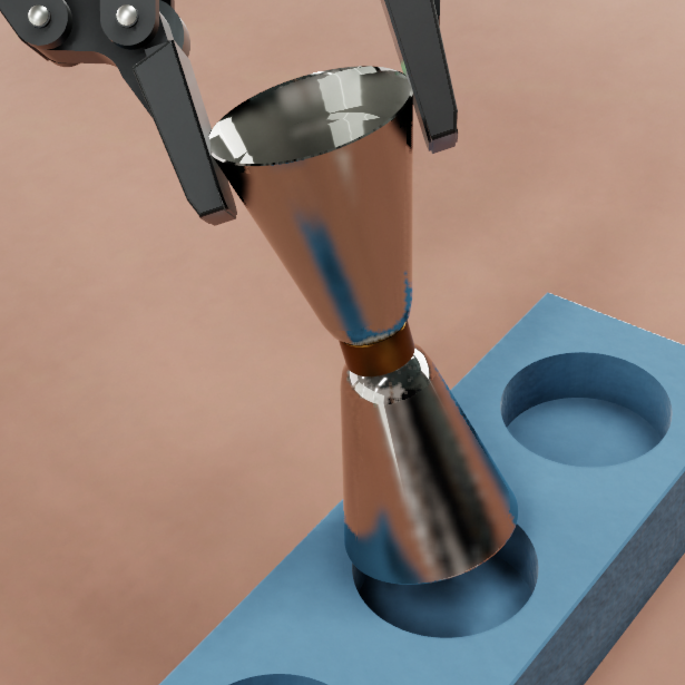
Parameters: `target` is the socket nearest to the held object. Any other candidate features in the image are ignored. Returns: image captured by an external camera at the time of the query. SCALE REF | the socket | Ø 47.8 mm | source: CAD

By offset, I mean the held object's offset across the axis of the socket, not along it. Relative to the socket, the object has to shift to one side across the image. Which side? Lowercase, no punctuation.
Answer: right

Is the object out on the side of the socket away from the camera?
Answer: Yes

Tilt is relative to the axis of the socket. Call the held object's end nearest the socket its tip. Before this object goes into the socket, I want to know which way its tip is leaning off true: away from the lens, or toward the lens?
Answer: Toward the lens

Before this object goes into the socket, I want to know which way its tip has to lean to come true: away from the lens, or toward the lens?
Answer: Away from the lens

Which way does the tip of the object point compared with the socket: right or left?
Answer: Right
